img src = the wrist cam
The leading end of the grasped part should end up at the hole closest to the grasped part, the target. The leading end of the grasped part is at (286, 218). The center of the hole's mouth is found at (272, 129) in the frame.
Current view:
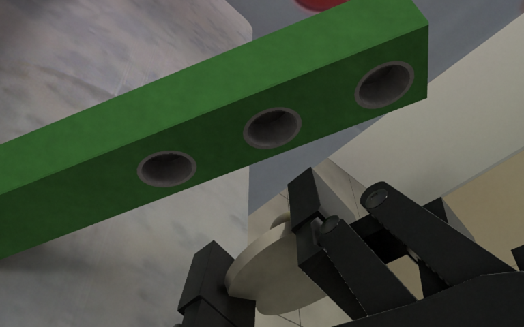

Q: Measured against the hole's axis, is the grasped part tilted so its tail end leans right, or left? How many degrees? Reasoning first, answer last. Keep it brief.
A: Leading end at (286, 218)
10 mm back along its center line: (301, 248)
If it were straight, that would be at (296, 250)
The difference has a component of 5.5 px right
At about 3.87 px/mm, that's 5.5 / 3.87 = 1.4 mm
Its tail end leans asin(1.4 / 10) = 8° that way, so its leading end points left
So: 8 deg right
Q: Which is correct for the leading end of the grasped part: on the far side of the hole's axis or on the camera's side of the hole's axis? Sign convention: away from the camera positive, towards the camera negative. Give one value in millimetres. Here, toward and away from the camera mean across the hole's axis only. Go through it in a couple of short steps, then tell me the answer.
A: Leading end at (286, 218), hole at (272, 129)
Gap along the axis ≈ 25.3 mm
Pushed straight in, it lands at (265, 148)
Its miss has a component of 16.1 px away from the camera
Scale that way ≈ 2.12 px/mm
Offset = 16.1 / 2.12 = 7.6 mm
So: 7.6
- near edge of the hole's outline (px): (267, 112)
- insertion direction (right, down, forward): [-0.22, -0.77, 0.60]
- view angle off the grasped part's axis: 62 deg
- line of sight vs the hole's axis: 50 deg
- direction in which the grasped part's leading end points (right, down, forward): [-0.36, -0.72, 0.59]
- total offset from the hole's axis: 8.5 mm
